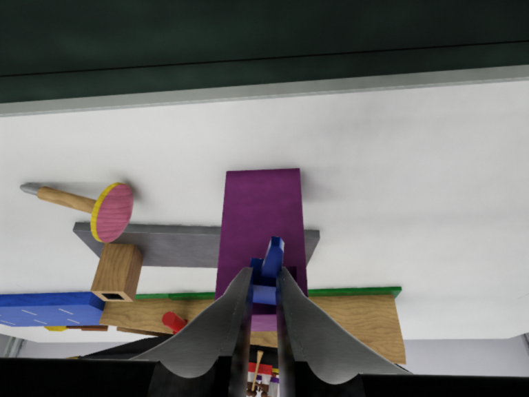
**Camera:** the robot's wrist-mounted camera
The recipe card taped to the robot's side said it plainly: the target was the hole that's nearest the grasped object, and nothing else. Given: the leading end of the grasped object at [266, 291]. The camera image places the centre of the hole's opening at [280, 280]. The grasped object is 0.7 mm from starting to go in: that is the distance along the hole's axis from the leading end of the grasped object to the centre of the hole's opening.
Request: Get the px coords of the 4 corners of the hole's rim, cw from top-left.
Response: [264, 266], [296, 266], [297, 294], [264, 294]

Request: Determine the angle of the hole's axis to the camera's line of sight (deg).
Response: 18 degrees

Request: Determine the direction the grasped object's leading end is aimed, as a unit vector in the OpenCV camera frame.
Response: [0.02, 0.55, 0.83]

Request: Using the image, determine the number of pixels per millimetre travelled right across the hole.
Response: 2.0

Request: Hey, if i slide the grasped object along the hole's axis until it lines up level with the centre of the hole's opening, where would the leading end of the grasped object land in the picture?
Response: [266, 292]

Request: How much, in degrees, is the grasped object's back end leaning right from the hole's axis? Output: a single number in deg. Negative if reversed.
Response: 4

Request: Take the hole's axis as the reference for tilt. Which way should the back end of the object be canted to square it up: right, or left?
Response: It should be canted left.

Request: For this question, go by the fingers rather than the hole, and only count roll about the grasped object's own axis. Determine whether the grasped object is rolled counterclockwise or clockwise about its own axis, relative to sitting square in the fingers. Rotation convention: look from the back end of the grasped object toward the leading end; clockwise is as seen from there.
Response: clockwise

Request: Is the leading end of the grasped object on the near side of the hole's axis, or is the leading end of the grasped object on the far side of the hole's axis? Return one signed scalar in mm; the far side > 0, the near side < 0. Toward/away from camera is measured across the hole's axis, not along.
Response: -4.8

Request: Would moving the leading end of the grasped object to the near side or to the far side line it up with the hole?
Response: far side

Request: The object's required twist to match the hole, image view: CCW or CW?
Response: CCW

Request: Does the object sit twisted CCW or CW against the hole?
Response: It sits twisted 7° CW.
